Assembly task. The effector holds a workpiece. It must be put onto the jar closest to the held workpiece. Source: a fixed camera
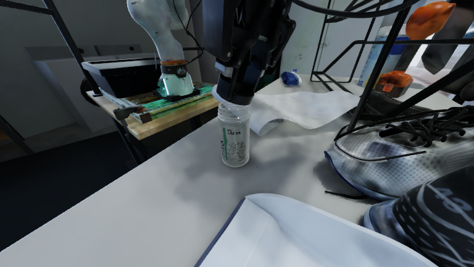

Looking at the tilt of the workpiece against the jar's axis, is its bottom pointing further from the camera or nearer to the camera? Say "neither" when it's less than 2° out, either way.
further
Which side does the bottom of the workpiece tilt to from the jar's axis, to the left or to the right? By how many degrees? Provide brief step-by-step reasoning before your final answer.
Bottom at (234, 96)
10 mm back along its center line: (236, 89)
If it were straight, that would be at (234, 89)
The difference has a component of 2.3 px to the right
At about 0.73 px/mm, that's 2.3 / 0.73 = 3.2 mm
Its rear end leans asin(3.2 / 10) = 19° that way, so its bottom points to the left
Answer: left, 19°
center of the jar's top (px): (233, 104)
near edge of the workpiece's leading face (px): (234, 104)
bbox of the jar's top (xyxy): [218, 99, 248, 110]
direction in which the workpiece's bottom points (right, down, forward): [-0.30, 0.77, 0.56]
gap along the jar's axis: 8.8 mm
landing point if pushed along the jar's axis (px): (234, 102)
